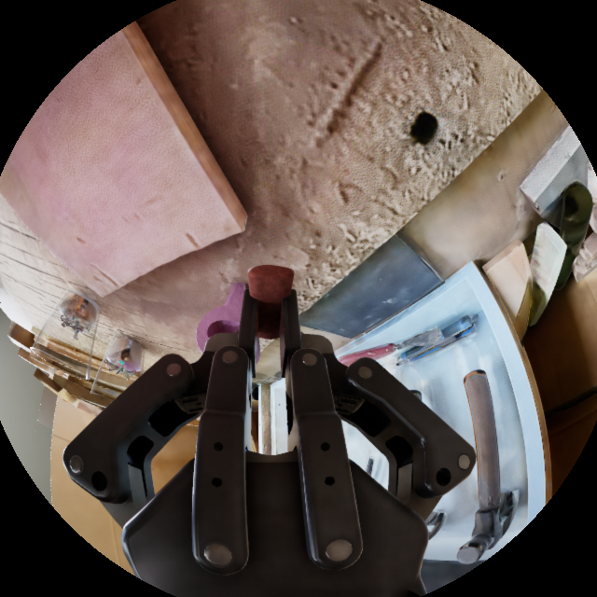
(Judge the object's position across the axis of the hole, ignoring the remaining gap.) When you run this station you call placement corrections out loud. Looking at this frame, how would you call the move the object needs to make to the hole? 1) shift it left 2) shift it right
1

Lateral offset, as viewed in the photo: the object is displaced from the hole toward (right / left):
Right

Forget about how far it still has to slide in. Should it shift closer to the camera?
No

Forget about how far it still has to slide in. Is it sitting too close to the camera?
Yes

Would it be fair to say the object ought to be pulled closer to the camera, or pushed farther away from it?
pushed

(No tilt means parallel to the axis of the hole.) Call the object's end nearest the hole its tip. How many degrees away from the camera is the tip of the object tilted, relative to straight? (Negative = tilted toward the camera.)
-12°

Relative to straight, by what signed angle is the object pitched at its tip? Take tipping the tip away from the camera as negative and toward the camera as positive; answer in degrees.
+12°

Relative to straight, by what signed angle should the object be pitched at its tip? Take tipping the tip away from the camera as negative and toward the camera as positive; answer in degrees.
-12°

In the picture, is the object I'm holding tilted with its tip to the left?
Yes

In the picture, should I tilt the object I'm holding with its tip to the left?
No

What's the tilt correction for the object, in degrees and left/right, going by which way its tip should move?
4° right
